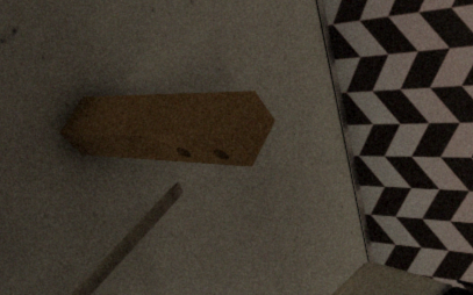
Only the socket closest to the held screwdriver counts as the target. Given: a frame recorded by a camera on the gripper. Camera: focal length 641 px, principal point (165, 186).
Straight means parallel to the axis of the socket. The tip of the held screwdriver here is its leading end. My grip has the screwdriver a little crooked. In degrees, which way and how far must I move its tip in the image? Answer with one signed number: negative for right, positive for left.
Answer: 12°

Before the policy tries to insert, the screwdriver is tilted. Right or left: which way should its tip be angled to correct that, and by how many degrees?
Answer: Left, 12 degrees

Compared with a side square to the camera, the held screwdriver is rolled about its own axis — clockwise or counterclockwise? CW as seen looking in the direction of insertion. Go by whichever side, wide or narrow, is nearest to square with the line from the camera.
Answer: clockwise

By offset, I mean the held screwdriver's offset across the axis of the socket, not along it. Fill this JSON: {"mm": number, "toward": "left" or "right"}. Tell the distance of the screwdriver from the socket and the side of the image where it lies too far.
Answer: {"mm": 5, "toward": "right"}

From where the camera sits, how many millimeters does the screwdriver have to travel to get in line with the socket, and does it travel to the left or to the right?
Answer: 5 mm, to the left

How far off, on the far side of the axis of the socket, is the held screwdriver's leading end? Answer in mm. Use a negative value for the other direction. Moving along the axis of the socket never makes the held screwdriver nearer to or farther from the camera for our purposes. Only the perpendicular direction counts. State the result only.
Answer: -1

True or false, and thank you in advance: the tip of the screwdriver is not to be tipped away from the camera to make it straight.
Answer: True

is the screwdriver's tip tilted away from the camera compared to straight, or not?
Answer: yes

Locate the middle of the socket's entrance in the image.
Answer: (183, 152)

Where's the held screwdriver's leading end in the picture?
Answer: (180, 186)

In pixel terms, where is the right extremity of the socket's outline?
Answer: (190, 156)

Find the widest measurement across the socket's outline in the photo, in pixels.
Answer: 16 px

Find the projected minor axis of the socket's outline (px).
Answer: 7 px

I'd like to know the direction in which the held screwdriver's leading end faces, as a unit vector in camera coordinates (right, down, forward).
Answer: [0.59, -0.62, 0.52]

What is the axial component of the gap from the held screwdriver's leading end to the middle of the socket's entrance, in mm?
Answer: 13 mm

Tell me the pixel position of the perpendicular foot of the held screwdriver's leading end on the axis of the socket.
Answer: (167, 181)

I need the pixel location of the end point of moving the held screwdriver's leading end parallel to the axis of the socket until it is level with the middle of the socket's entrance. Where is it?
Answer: (196, 157)
